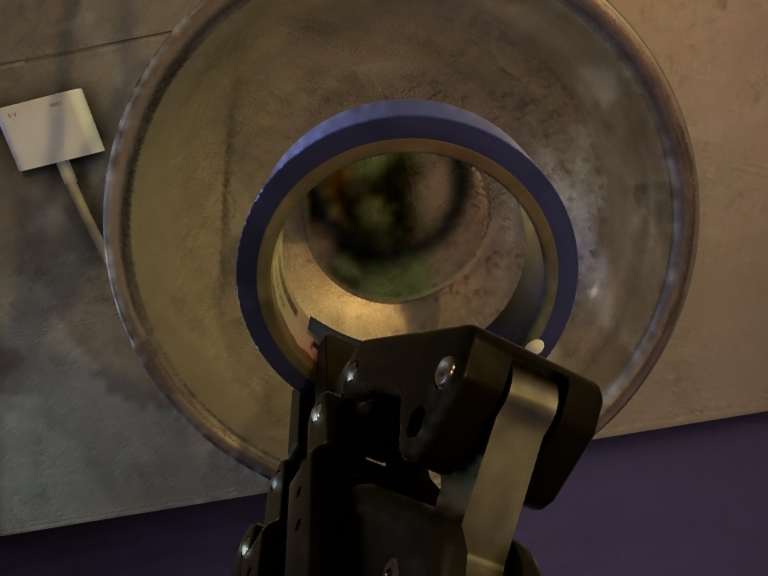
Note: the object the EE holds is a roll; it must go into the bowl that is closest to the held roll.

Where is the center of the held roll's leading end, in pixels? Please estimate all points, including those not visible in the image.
(404, 254)
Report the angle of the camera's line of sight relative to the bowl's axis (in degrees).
14 deg
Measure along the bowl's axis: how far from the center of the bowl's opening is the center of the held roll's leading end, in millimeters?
Hard to tell when looking along the axis: roughly 10 to 32 mm. A look from the side would settle it.
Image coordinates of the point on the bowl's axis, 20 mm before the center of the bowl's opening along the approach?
(406, 271)
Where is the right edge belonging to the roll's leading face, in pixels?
(555, 254)
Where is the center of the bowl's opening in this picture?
(403, 255)
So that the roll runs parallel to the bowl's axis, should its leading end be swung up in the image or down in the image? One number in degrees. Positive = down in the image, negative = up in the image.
+9
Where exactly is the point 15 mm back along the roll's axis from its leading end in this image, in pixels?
(406, 274)
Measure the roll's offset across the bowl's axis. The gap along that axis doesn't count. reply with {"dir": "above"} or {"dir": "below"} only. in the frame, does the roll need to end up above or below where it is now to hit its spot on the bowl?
{"dir": "below"}
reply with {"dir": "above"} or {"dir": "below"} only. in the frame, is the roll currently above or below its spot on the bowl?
{"dir": "above"}
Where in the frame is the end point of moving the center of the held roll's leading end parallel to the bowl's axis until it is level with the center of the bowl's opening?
(402, 244)
